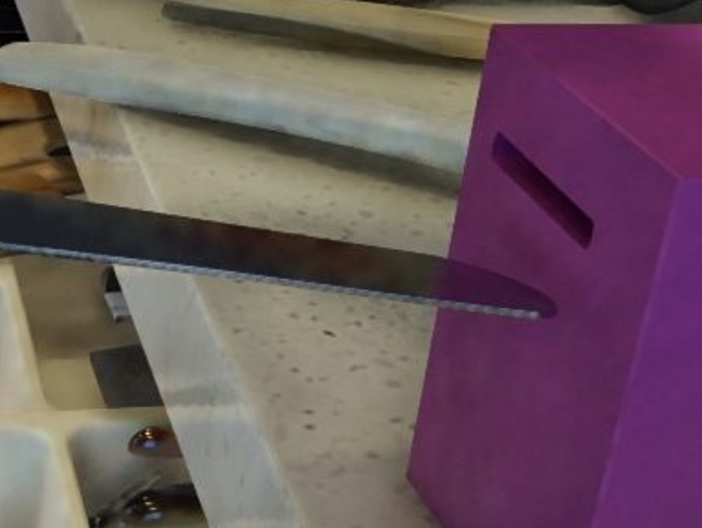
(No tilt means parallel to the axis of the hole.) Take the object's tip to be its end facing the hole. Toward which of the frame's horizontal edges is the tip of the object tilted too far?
Toward the bottom edge

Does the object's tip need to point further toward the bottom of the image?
No

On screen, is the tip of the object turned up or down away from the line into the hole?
down

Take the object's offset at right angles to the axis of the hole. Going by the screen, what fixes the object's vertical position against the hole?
Bring it higher

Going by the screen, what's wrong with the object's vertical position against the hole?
It's low

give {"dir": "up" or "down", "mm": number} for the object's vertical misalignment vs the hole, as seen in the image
{"dir": "down", "mm": 14.9}

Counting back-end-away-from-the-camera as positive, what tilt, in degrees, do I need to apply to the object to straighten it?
11 degrees

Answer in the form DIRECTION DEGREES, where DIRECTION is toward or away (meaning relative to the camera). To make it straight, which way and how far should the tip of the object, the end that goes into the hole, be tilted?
toward 11

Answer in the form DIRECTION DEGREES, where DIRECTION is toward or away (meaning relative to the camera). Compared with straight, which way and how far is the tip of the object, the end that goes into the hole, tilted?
away 11

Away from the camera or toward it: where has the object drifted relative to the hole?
Toward it

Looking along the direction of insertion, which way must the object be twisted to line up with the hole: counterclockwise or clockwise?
clockwise

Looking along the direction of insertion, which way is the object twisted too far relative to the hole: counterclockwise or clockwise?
counterclockwise
